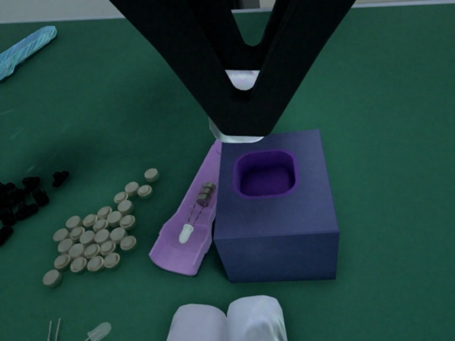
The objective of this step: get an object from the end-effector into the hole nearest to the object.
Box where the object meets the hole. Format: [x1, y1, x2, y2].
[130, 70, 320, 260]
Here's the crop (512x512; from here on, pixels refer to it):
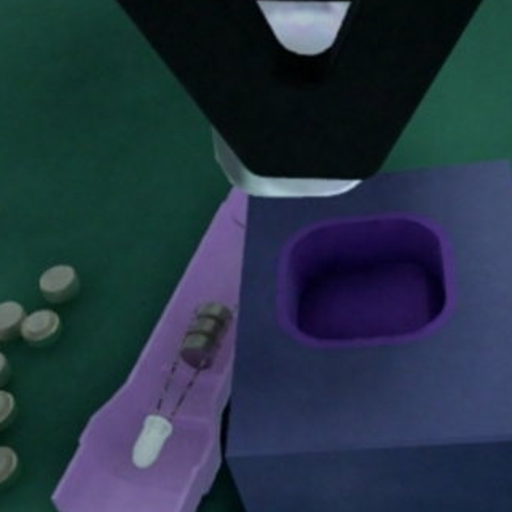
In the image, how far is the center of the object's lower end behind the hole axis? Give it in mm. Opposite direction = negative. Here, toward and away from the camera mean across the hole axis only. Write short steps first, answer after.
Bottom at (297, 157), hole at (364, 276)
Gap along the axis ≈ 25.8 mm
Pushed straight in, it lands at (325, 293)
Its miss has a component of 9.7 px toward the viewer
Scale that way ≈ 5.09 px/mm
Offset = 9.7 / 5.09 = 1.9 mm
Answer: -1.9
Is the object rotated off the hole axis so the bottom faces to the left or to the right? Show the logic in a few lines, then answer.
Bottom at (297, 157)
10 mm back along its center line: (294, 92)
If it were straight, that would be at (284, 93)
The difference has a component of 10.3 px to the right
At about 8.51 px/mm, that's 10.3 / 8.51 = 1.2 mm
Its upper end leans asin(1.2 / 10) = 7° that way, so its bottom points to the left
Answer: left
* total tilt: 7°
